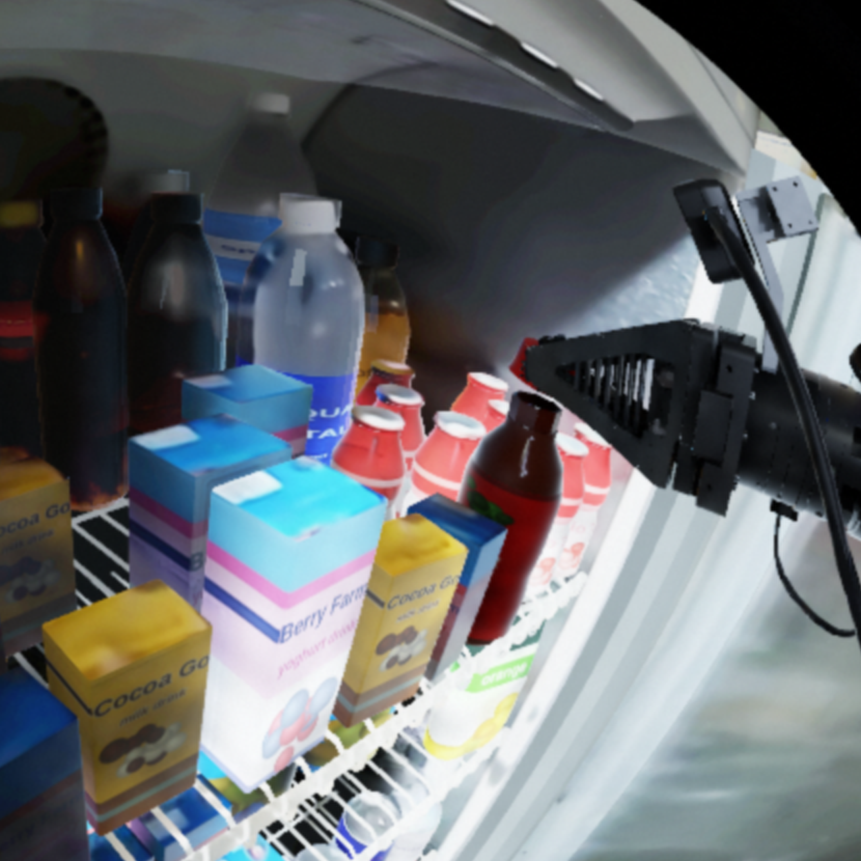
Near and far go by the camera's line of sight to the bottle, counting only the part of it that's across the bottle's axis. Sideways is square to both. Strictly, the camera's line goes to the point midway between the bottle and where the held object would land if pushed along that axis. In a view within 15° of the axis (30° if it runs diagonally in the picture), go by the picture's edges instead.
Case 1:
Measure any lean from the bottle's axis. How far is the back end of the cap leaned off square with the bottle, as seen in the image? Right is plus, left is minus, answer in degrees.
10°
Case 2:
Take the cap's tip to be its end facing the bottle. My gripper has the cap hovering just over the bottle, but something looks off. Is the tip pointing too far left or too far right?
Too far left.
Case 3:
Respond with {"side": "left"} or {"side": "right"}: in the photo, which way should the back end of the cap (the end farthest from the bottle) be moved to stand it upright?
{"side": "left"}
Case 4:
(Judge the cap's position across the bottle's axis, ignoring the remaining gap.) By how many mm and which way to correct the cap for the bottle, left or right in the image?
2.2 mm right
